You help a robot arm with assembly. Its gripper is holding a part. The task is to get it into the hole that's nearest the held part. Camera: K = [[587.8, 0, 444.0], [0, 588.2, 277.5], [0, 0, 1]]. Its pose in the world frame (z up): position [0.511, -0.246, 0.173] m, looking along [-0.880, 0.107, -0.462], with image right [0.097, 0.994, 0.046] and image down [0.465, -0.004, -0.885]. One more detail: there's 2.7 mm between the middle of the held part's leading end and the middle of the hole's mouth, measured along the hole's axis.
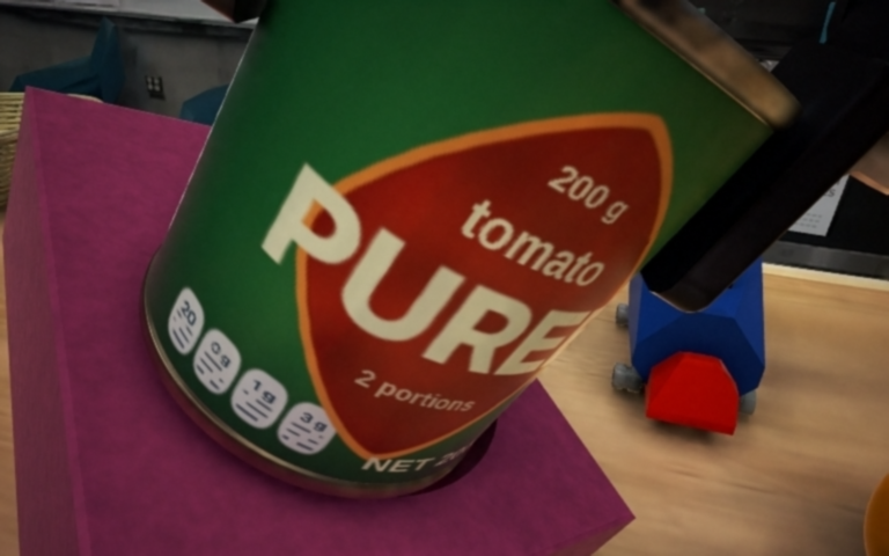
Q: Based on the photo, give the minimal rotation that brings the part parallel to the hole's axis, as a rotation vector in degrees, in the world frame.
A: [3, 0, 0]
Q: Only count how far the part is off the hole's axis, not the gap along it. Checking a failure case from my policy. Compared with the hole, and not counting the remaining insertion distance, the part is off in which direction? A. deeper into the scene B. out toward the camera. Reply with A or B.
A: B
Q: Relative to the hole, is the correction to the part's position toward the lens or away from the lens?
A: Away from the lens
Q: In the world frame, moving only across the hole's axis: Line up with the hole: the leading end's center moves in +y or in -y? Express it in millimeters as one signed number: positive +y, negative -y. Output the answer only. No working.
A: 4.8
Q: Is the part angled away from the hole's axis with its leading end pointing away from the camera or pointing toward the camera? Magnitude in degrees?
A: 1° toward
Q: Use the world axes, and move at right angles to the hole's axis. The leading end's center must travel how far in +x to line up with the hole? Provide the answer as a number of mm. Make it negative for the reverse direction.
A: -5.1
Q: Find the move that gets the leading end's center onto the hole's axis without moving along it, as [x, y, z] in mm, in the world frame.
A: [-5.1, 4.8, -1.6]
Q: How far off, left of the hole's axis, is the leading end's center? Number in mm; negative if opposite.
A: 3.7
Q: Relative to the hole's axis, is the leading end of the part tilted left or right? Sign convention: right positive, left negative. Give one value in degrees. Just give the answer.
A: -3
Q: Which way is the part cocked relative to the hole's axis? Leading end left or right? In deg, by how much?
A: 3° left
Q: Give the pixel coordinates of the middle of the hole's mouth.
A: [350, 338]
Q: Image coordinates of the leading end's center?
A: [328, 337]
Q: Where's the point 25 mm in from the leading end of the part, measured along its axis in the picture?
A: [393, 240]
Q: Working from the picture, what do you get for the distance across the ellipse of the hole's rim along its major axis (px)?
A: 359
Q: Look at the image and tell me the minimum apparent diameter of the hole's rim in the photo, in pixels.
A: 235
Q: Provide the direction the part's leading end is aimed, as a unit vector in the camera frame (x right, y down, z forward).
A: [-0.53, 0.71, 0.46]
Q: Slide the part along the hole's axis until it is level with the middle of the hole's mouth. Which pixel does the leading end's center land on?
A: [323, 347]
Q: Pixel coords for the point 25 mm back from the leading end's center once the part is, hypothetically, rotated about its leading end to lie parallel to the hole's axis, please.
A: [385, 236]
